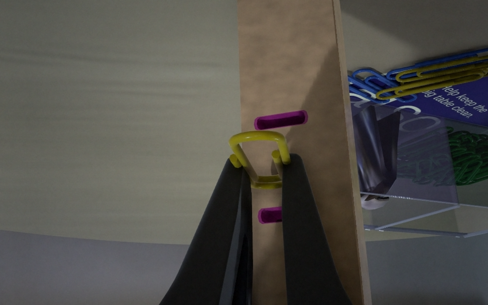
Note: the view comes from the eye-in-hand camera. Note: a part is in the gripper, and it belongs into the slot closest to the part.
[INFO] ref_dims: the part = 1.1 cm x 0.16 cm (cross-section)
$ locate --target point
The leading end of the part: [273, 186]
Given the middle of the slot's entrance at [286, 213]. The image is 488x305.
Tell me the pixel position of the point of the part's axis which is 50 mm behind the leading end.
[249, 135]
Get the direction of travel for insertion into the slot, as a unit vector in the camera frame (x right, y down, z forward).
[0.30, 0.30, 0.90]
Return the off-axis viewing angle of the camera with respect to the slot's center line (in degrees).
18°
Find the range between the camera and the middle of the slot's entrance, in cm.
13.2 cm
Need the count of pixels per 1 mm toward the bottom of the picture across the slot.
4.1
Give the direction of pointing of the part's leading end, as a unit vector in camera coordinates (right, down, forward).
[0.13, 0.22, 0.97]
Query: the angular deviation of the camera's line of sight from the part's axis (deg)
10°
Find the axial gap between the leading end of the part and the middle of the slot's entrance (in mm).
1.9 mm
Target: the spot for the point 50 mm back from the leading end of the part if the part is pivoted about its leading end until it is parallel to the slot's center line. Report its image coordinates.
[193, 109]
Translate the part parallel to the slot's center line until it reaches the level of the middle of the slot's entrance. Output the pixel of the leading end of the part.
[275, 188]
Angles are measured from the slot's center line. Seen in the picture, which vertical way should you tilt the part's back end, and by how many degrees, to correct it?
Up, 6°
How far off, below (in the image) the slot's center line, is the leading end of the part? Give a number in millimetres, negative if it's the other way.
-6.6
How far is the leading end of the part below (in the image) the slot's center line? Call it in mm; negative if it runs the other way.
-6.6
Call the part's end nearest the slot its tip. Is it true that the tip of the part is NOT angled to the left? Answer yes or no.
no
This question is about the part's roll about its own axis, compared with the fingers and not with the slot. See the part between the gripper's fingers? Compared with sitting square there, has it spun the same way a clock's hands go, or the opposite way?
It has spun the opposite way to a clock's hands, by 2°.
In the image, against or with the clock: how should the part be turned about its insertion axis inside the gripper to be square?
with the clock
